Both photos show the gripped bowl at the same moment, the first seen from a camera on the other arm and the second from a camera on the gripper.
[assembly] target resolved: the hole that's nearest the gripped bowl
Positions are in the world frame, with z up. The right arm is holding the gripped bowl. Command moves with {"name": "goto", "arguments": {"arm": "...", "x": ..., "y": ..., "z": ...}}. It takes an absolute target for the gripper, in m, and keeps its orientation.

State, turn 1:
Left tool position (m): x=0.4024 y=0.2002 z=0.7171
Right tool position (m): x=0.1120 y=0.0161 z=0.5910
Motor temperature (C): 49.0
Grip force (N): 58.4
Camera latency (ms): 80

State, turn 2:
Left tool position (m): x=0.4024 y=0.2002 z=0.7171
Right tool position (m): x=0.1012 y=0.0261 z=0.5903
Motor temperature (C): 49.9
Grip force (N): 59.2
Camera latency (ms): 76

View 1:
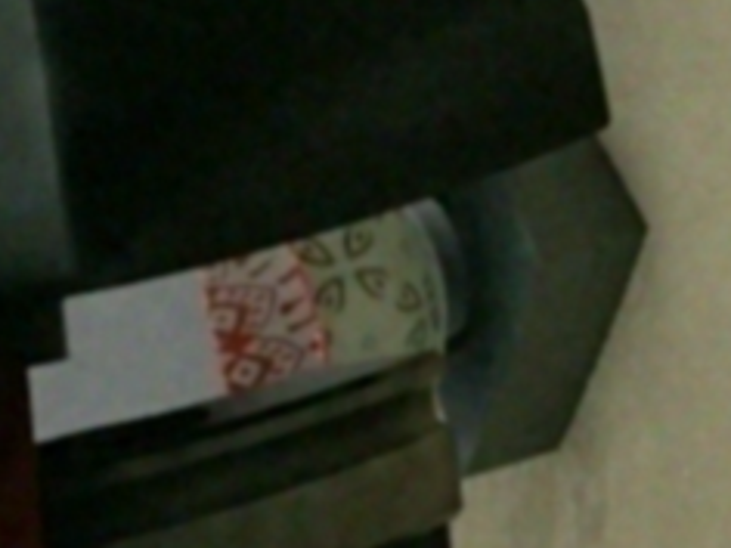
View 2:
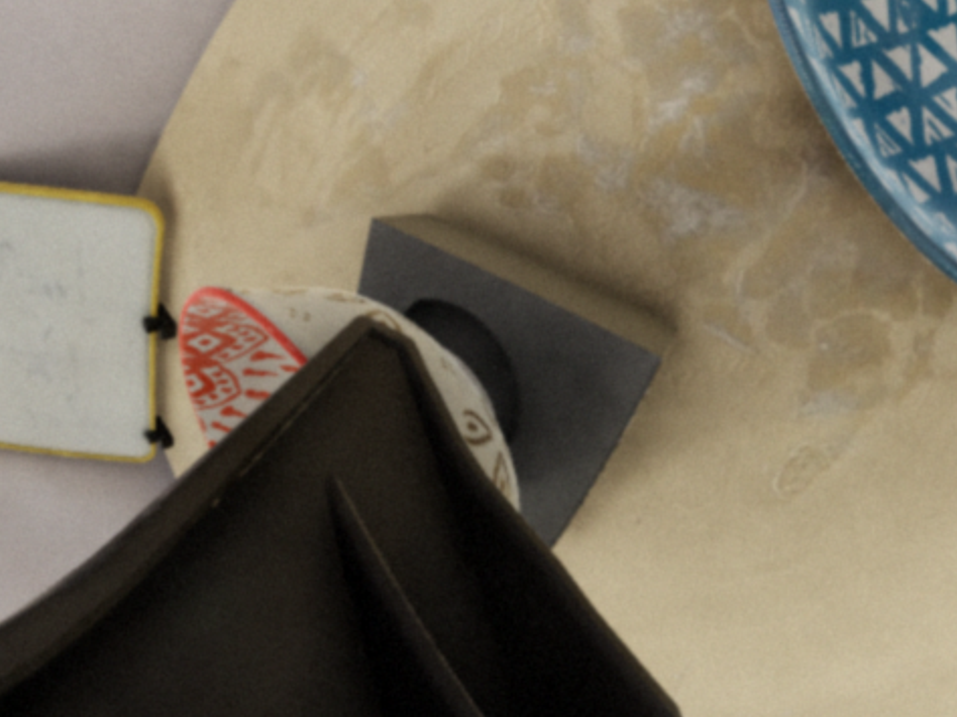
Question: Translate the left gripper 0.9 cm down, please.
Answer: {"name": "goto", "arguments": {"arm": "left", "x": 0.4024, "y": 0.2002, "z": 0.7081}}
